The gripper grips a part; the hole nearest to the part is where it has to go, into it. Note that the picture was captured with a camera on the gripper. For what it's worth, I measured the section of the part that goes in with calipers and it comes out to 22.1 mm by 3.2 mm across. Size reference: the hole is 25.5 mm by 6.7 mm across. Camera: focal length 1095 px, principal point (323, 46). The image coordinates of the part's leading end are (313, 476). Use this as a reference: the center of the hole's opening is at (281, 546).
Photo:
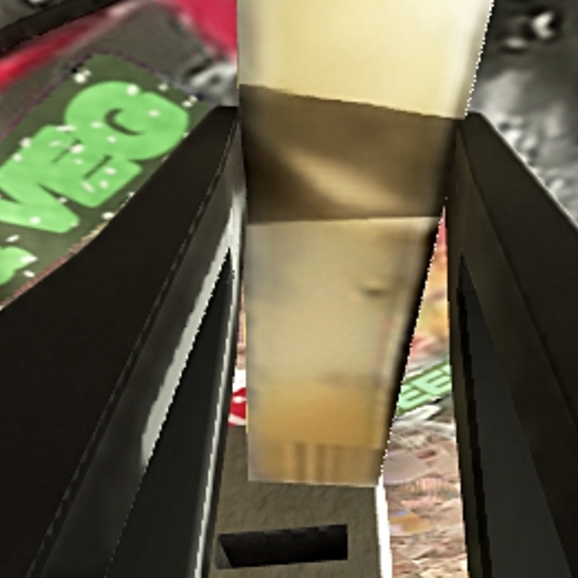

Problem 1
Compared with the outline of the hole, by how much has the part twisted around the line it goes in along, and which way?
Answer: Clockwise, 5°.
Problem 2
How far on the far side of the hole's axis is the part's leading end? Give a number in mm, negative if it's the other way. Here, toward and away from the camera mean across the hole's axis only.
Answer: -4.6
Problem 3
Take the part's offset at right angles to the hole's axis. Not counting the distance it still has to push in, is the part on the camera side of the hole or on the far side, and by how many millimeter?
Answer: On the camera side, 4.6 mm.
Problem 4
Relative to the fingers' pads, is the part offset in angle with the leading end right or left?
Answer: Left
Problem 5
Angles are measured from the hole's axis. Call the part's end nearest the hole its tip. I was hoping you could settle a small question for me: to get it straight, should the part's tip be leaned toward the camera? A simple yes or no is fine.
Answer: Yes
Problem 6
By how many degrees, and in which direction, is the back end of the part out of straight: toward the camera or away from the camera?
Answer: 6°, toward the camera
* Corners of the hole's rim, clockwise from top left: (216, 534), (346, 523), (348, 559), (215, 570)
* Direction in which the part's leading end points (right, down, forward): [-0.04, 0.66, 0.75]
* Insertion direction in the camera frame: [0.11, 0.70, 0.70]
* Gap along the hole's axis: 33.9 mm
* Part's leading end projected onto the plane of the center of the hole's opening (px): (334, 552)
